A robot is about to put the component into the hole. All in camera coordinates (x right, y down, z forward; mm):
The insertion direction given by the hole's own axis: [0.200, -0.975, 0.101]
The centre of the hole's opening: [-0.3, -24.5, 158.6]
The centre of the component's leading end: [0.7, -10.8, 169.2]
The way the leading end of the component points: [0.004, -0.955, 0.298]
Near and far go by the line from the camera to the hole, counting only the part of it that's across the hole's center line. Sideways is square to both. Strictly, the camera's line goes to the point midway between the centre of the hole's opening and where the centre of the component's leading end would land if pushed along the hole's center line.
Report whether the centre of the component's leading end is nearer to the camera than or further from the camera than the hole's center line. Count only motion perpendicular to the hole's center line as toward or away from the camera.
further
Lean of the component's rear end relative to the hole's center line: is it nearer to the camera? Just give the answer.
yes
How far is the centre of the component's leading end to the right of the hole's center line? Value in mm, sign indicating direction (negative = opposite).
4
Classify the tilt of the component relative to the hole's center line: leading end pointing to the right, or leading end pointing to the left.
left
